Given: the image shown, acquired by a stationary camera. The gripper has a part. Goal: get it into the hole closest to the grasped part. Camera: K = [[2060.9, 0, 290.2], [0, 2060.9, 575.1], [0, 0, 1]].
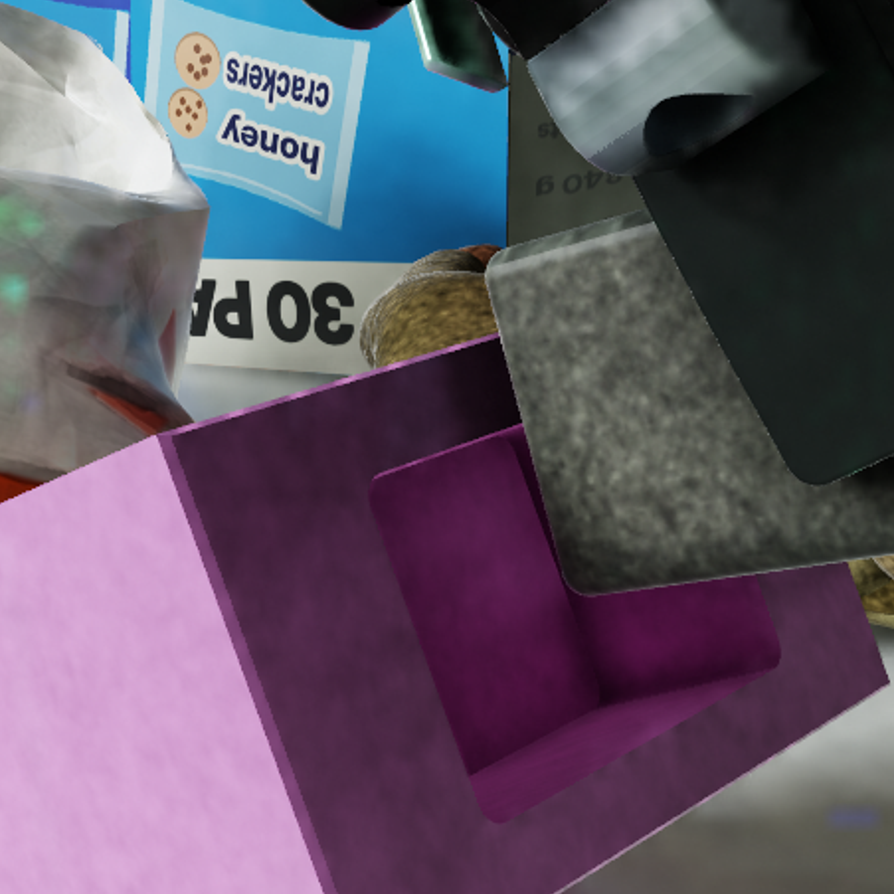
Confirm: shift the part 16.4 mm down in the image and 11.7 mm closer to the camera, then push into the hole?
No. Tilt the part's rear end 7° up in the image and 4° closer to the camera, pivoting on its leading end. Then make that move, and push it straight in.
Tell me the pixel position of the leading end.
(654, 378)
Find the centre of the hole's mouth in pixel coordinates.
(593, 579)
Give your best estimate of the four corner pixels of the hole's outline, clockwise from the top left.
(360, 480), (681, 366), (786, 661), (488, 832)
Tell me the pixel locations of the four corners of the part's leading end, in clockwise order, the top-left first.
(469, 260), (735, 188), (806, 475), (559, 602)
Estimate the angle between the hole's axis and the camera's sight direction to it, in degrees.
52°
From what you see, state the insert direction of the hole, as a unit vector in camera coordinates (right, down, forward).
[-0.65, 0.22, 0.72]
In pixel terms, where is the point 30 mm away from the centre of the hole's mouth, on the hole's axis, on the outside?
(864, 501)
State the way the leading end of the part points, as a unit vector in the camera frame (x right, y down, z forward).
[-0.73, 0.12, 0.67]
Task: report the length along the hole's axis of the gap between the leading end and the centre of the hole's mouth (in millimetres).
5.5 mm
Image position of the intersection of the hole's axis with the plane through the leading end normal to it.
(638, 566)
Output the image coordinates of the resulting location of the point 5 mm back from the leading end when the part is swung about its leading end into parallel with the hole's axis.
(695, 363)
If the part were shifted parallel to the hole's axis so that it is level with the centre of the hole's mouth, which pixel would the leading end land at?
(610, 395)
